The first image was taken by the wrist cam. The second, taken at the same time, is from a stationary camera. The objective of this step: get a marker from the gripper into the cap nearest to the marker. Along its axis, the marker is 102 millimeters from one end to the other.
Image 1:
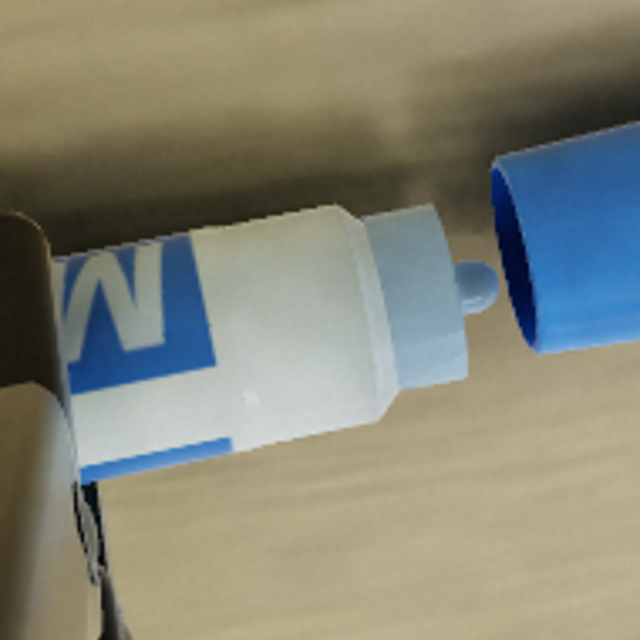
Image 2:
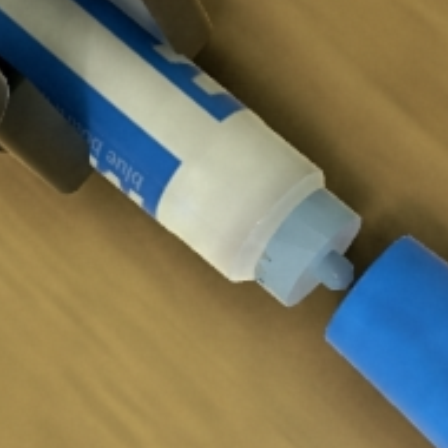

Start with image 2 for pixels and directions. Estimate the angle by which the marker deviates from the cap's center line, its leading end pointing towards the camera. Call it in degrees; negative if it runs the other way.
0
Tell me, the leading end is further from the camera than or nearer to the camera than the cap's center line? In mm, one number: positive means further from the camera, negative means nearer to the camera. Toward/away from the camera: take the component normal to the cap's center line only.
-1
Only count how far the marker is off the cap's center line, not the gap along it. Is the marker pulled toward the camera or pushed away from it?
pulled
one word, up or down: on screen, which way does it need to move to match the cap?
up
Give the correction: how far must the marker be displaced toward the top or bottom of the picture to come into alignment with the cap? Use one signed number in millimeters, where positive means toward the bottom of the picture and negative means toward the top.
-1 mm
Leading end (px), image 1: (498, 280)
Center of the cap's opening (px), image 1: (514, 256)
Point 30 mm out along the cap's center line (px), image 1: (132, 335)
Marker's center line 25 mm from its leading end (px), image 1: (180, 344)
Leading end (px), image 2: (350, 284)
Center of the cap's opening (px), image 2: (366, 286)
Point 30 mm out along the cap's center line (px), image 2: (178, 129)
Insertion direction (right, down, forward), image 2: [0.76, 0.64, -0.13]
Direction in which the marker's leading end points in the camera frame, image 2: [0.75, 0.64, -0.14]
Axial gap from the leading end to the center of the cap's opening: 2 mm
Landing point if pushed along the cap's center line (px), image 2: (360, 292)
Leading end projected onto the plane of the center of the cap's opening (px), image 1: (518, 276)
